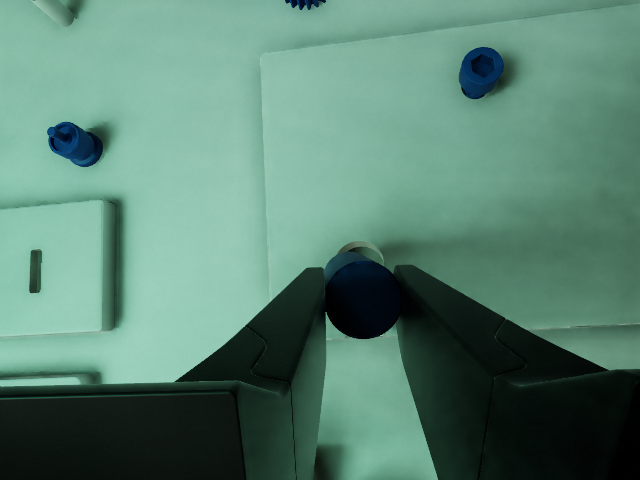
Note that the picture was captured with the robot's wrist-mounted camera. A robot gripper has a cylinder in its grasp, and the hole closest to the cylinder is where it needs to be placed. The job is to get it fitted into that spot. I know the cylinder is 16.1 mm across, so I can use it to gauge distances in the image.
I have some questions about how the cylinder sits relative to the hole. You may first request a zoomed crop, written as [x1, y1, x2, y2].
[270, 180, 430, 340]
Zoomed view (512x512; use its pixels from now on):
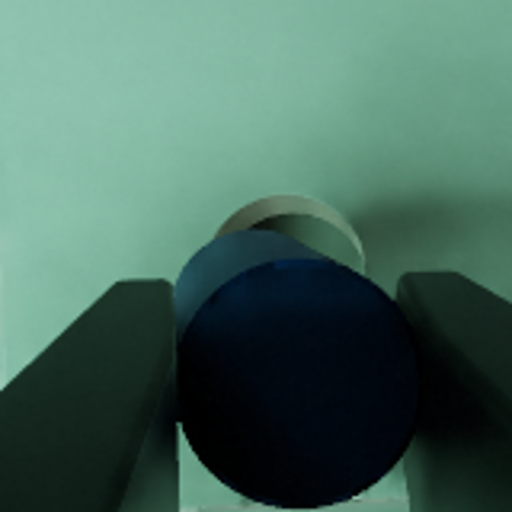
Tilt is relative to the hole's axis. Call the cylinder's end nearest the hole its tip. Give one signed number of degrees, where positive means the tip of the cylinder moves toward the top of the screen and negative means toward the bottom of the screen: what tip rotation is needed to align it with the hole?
-9
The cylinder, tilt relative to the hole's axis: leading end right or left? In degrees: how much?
left, 8 deg
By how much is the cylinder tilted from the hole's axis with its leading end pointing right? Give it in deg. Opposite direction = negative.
-8
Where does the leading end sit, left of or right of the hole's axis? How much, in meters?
left, 0.0020 m
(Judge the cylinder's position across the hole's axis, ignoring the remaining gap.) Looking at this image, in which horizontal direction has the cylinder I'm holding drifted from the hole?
To the left.
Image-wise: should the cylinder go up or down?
Up
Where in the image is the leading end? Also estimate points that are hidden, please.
(254, 313)
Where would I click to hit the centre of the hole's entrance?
(284, 275)
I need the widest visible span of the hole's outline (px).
162 px
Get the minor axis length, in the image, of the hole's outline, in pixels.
159 px
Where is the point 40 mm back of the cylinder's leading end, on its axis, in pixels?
(288, 366)
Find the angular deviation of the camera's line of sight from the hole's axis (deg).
7 deg
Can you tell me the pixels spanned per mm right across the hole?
9.6
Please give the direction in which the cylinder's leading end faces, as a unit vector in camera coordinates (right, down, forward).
[0.00, -0.02, 1.00]
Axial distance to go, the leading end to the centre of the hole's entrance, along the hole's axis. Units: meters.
Can't tell exactly when looking along the axis: probably 0.0050 to 0.0230 m. A look from the side would settle it.
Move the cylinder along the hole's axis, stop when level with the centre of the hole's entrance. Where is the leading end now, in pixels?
(266, 323)
